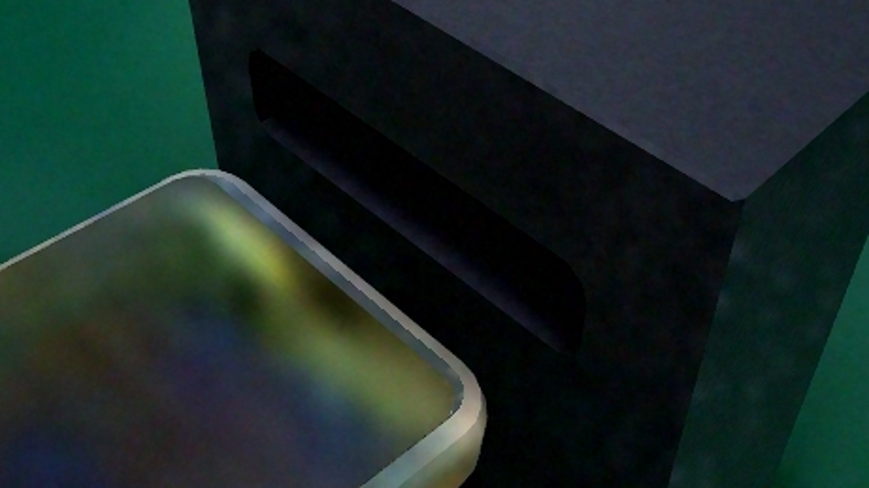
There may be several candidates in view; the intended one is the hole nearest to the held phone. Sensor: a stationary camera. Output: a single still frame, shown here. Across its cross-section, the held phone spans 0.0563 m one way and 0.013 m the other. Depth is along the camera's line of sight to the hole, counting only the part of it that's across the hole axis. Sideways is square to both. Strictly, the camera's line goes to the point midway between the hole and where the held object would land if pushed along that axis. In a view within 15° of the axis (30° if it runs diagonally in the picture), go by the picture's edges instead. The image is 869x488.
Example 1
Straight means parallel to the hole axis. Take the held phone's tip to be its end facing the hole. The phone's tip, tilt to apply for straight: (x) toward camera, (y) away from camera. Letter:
x

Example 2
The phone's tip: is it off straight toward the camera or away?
Away, by 6°.

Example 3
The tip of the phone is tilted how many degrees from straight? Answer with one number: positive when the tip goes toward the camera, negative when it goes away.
-6°

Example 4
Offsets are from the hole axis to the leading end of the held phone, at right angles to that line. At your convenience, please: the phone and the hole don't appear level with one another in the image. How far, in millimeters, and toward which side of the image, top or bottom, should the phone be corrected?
Toward the top, 7 mm

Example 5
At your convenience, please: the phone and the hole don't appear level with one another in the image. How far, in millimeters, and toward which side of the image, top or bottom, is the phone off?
Toward the bottom, 7 mm

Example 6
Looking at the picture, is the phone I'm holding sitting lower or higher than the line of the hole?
lower

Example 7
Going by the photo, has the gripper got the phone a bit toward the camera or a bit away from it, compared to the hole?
A bit away from the camera, 9 mm.

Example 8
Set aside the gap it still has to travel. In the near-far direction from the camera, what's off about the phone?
It's too far from the camera.

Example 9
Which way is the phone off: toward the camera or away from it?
Away from the camera, 9 mm.

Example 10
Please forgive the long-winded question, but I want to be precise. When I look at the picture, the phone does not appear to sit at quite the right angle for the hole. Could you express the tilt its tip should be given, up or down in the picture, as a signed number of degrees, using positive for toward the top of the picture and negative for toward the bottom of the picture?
+3°

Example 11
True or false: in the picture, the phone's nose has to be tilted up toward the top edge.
True

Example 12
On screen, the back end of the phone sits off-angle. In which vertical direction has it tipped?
Up

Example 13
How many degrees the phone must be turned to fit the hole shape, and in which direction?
2° counterclockwise

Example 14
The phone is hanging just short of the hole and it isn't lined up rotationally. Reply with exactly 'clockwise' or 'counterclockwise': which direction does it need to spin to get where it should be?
counterclockwise
